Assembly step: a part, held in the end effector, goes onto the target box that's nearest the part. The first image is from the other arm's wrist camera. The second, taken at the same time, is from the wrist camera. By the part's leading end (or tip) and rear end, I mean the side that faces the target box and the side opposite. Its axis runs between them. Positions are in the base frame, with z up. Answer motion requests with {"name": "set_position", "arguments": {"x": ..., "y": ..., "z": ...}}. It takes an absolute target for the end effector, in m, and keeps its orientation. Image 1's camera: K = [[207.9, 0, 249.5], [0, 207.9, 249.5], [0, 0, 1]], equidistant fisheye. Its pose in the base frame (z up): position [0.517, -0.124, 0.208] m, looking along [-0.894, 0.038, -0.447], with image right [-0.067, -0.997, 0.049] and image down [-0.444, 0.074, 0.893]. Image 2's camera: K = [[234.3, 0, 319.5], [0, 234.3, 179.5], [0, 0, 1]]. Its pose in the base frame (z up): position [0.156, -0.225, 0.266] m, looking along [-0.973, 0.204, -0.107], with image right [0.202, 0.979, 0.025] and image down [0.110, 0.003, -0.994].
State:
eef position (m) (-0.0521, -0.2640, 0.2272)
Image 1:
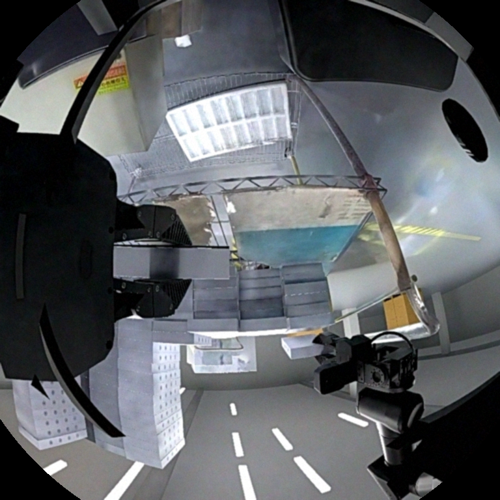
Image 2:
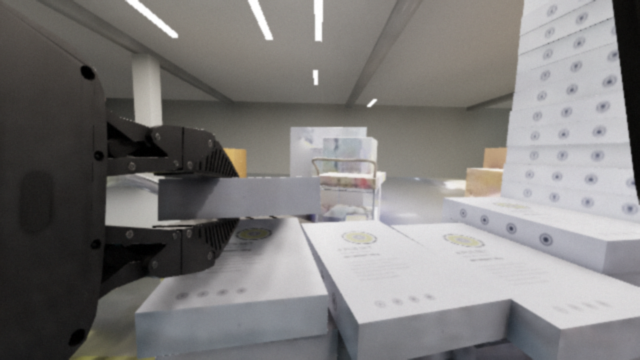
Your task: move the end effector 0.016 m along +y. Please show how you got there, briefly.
Now at (-0.0521, -0.2640, 0.2272)
Move by (0.0000, 0.0160, 0.0000)
x: -0.0521 + 0.0000 = -0.0521
y: -0.2640 + 0.0160 = -0.2480
z: 0.2272 + 0.0000 = 0.2272
=> {"name": "set_position", "arguments": {"x": -0.0521, "y": -0.2480, "z": 0.2272}}
